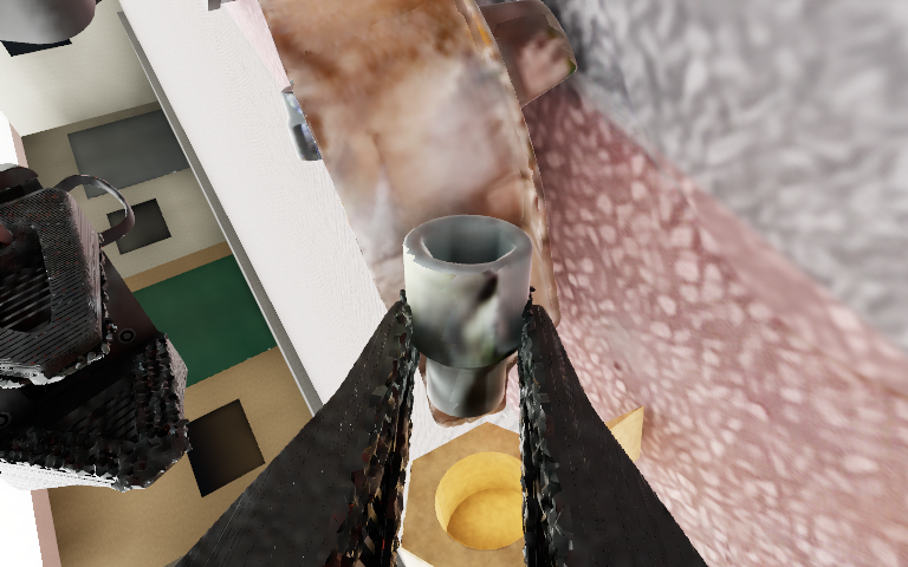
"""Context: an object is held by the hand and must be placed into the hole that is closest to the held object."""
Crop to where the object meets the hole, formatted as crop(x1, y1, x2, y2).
crop(130, 7, 690, 567)
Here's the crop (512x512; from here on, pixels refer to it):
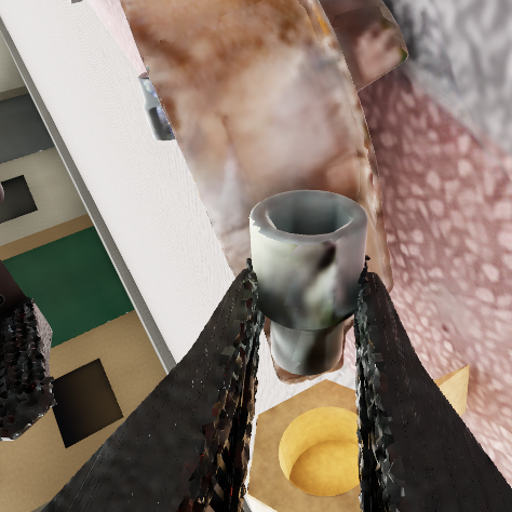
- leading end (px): (306, 350)
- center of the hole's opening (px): (326, 447)
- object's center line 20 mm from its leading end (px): (307, 292)
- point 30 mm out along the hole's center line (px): (313, 387)
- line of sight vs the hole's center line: 33 deg
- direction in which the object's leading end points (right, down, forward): [0.00, 0.85, 0.53]
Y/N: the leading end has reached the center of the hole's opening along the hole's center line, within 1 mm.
no
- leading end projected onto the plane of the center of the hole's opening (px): (325, 441)
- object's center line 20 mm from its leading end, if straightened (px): (295, 295)
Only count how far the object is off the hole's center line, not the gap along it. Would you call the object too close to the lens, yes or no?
No
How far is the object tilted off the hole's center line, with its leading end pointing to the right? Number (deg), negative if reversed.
-9
